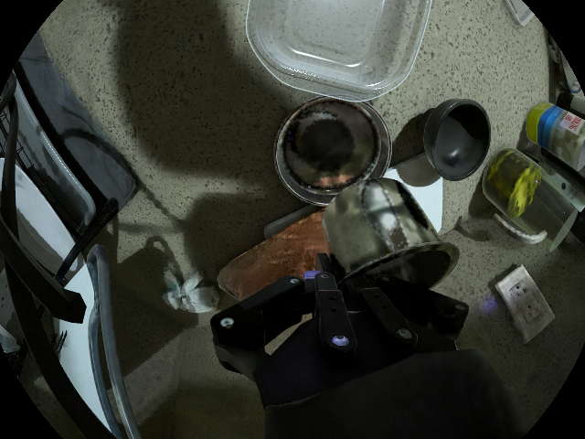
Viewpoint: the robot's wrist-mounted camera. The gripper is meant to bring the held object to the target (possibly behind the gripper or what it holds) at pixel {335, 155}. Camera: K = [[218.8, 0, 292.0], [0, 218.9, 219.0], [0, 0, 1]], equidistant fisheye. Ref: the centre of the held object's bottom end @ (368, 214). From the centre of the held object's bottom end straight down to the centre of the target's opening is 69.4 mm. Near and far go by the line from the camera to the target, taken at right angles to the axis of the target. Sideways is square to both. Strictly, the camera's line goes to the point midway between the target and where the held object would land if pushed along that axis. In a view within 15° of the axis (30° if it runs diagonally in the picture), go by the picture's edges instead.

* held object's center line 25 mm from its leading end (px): (376, 235)
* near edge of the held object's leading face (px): (350, 183)
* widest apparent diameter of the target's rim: 115 px
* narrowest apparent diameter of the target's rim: 106 px
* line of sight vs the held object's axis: 49°
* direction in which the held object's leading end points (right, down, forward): [-0.06, -0.71, 0.70]
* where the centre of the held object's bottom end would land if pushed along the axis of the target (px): (348, 179)
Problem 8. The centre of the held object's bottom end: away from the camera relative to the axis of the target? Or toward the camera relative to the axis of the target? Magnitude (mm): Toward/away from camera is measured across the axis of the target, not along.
34.9 mm away
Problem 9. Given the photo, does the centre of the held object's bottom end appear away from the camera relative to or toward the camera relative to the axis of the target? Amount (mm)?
34.9 mm away
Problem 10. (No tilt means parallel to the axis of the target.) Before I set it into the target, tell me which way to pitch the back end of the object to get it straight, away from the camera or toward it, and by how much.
Toward the camera by 7°
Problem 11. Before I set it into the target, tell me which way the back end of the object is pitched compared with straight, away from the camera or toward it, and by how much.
Away from the camera by 7°
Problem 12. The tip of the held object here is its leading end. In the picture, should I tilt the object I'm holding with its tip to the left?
Yes
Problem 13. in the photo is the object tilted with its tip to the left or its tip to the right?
right
